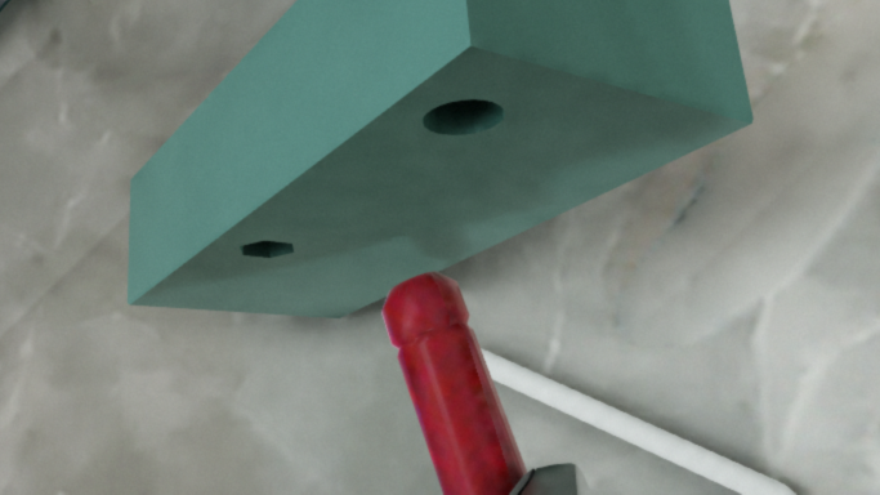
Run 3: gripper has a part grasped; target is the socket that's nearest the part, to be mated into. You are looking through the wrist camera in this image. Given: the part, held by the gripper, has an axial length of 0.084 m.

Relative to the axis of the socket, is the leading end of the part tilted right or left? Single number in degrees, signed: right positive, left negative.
-15

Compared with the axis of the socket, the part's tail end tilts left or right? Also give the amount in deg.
Right, 15 degrees

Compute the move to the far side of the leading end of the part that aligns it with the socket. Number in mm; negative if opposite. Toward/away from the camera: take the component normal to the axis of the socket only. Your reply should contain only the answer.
9.6

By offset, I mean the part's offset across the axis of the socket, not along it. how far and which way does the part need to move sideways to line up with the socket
7.0 mm right

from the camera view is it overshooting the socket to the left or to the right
to the left

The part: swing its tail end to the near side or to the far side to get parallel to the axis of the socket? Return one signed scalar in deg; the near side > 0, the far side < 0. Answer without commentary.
3
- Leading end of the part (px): (412, 278)
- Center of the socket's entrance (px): (464, 118)
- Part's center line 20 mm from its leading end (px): (483, 473)
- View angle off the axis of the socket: 65 degrees
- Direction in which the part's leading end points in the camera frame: [-0.34, -0.90, 0.26]
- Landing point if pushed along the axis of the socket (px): (398, 86)
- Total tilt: 15 degrees
